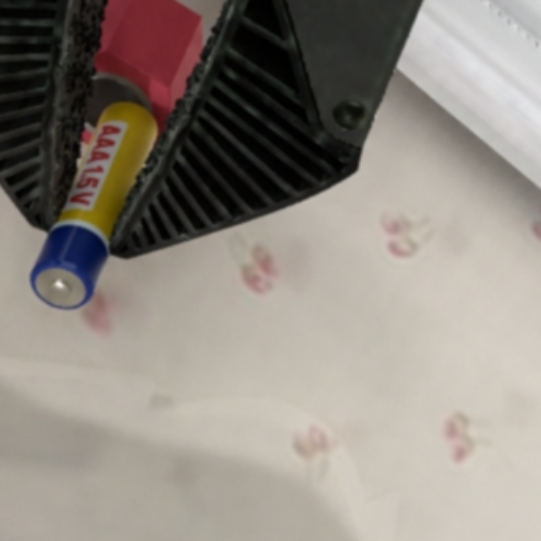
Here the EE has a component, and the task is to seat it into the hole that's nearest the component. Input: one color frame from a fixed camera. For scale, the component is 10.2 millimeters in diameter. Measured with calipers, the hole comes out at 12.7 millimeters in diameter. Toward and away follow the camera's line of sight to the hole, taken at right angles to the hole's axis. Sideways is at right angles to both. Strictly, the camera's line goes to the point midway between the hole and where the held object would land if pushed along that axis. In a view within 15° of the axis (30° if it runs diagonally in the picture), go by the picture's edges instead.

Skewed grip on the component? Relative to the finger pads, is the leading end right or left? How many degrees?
0°
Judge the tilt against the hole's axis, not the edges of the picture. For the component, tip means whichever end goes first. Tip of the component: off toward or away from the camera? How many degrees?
Away, 4°
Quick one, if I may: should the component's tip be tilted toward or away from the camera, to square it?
Toward
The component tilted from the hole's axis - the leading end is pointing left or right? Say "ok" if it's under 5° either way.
ok
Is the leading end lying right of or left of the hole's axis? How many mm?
Right, 4.3 mm
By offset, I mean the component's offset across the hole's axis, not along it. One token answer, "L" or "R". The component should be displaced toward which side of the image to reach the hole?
L
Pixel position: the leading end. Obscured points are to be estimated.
[130, 123]
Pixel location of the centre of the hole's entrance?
[110, 107]
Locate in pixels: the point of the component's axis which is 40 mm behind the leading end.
[66, 272]
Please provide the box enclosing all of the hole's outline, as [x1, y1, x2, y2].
[75, 78, 145, 135]
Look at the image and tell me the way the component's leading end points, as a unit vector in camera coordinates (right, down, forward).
[0.14, -0.61, 0.78]
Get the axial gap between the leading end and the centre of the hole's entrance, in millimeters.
2.4 mm
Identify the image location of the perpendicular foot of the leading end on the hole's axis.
[106, 115]
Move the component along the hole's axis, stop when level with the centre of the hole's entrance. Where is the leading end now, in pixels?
[134, 114]
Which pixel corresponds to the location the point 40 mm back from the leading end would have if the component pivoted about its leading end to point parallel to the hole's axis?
[55, 281]
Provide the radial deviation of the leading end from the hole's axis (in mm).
4.4 mm
